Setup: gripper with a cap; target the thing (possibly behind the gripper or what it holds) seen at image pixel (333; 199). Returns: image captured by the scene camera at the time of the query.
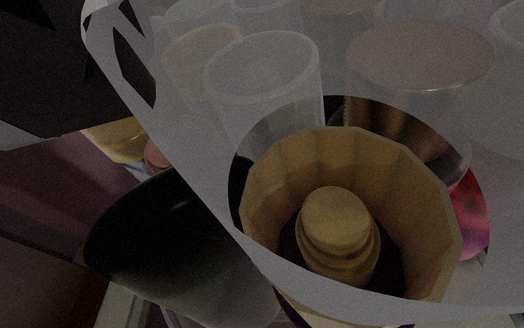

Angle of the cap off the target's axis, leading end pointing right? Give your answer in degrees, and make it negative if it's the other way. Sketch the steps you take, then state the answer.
Leading end at (338, 176)
30 mm back along its center line: (359, 62)
If it were straight, that would be at (339, 57)
The difference has a component of 19.7 px right
At about 8.68 px/mm, that's 19.7 / 8.68 = 2.3 mm
Its rear end leans asin(2.3 / 30) = 4° that way, so its leading end points left
So: -4
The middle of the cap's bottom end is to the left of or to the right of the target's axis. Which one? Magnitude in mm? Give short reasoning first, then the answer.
Leading end at (338, 176), target at (333, 199)
Gap along the axis ≈ 3.8 mm
Pushed straight on, it lands at (338, 185)
Its miss has a component of 4.8 px right
Scale that way ≈ 4.88 px/mm
Offset = 4.8 / 4.88 = 1.0 mm
So: right, 1.0 mm
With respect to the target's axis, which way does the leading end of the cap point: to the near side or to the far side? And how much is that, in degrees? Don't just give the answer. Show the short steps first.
Leading end at (338, 176)
30 mm back along its center line: (359, 62)
If it were straight, that would be at (339, 57)
The difference has a component of 5.7 px to the near side
At about 4.65 px/mm, that's 5.7 / 4.65 = 1.2 mm
Its rear end leans asin(1.2 / 30) = 2° that way, so its leading end points to the far side
So: far side, 2°
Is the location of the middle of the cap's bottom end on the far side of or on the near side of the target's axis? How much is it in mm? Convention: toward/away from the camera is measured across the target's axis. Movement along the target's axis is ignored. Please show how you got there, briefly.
Leading end at (338, 176), target at (333, 199)
Gap along the axis ≈ 3.8 mm
Pushed straight on, it lands at (338, 185)
Its miss has a component of 14.5 px to the far side
Scale that way ≈ 4.2 px/mm
Offset = 14.5 / 4.2 = 3.5 mm
So: far side, 3.5 mm
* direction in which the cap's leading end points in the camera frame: [0.21, 0.64, 0.74]
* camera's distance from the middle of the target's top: 5.9 cm
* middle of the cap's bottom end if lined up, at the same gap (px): (333, 190)
